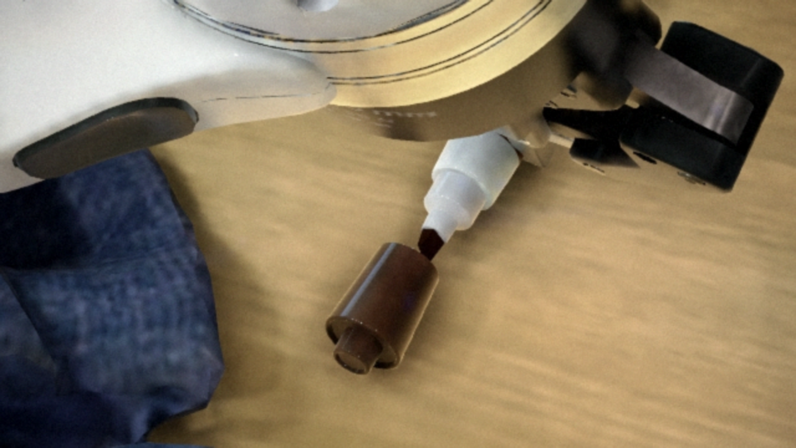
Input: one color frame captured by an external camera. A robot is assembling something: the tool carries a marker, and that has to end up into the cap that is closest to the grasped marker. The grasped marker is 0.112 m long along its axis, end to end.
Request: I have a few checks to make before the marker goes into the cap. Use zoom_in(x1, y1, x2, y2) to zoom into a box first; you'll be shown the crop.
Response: zoom_in(320, 140, 520, 340)
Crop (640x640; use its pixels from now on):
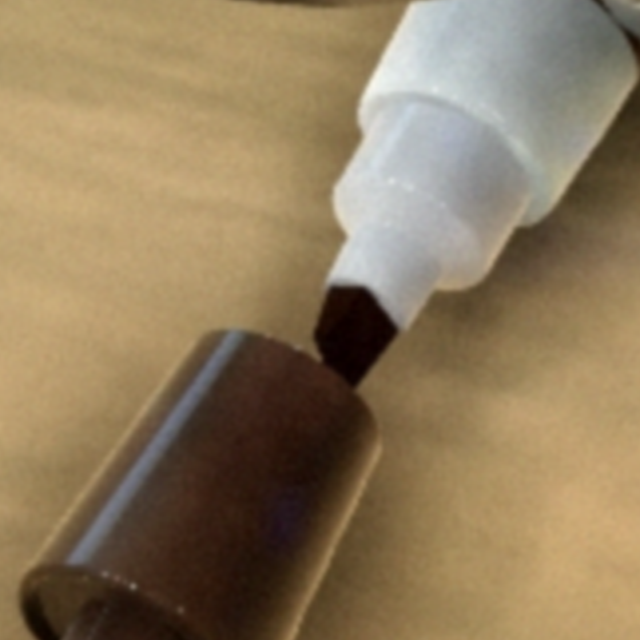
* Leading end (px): [327, 382]
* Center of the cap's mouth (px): [286, 396]
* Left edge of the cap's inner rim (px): [200, 346]
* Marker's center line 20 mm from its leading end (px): [454, 168]

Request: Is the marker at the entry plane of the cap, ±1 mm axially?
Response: No
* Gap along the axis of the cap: 2.8 mm
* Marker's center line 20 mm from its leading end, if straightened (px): [453, 168]
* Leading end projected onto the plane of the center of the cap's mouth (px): [309, 413]
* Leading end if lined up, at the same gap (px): [304, 365]
